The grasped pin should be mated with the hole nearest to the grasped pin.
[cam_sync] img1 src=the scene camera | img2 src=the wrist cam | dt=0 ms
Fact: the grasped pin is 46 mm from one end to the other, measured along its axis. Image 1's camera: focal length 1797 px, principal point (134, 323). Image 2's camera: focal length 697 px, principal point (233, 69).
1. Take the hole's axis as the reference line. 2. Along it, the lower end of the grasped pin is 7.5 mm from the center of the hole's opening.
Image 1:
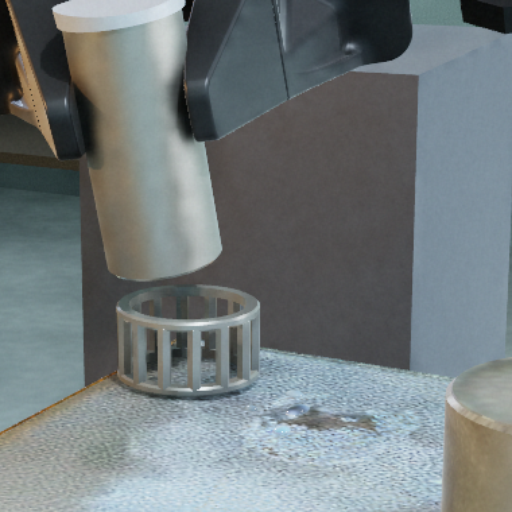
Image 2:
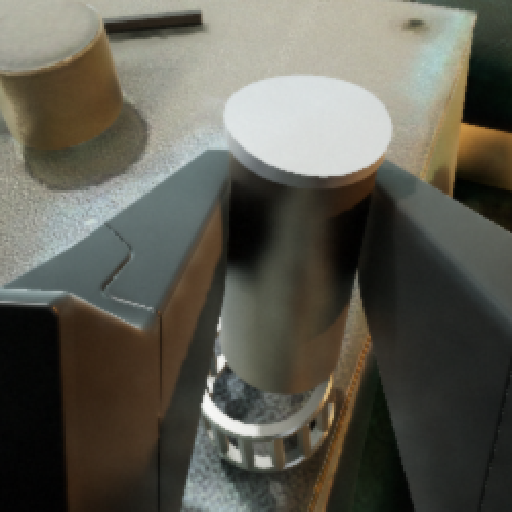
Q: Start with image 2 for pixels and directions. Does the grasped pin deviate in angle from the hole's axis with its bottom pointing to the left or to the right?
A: Left
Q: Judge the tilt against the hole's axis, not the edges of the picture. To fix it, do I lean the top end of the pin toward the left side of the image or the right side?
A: Left side
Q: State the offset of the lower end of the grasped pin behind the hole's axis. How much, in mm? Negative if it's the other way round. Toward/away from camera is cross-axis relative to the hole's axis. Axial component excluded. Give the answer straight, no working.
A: -0.5
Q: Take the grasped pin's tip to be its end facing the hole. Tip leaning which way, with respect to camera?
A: Toward the camera.
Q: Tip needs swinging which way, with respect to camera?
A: Away from the camera.
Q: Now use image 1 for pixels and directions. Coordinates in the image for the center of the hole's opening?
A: (188, 303)
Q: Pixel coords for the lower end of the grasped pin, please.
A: (165, 260)
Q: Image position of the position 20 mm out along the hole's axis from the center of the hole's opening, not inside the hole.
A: (187, 189)
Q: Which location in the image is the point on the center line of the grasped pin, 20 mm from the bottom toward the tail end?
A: (145, 149)
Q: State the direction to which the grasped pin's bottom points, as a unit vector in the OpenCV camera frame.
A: [0.17, 0.92, 0.36]
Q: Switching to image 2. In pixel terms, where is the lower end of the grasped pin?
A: (279, 340)
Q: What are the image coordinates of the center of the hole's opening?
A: (260, 364)
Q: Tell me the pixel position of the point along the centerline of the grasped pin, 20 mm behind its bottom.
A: (290, 256)
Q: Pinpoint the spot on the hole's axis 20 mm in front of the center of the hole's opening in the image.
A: (249, 297)
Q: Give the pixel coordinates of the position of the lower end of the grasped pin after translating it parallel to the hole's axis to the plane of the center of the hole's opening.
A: (282, 364)
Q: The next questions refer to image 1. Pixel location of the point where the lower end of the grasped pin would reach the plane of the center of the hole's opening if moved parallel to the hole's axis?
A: (165, 302)
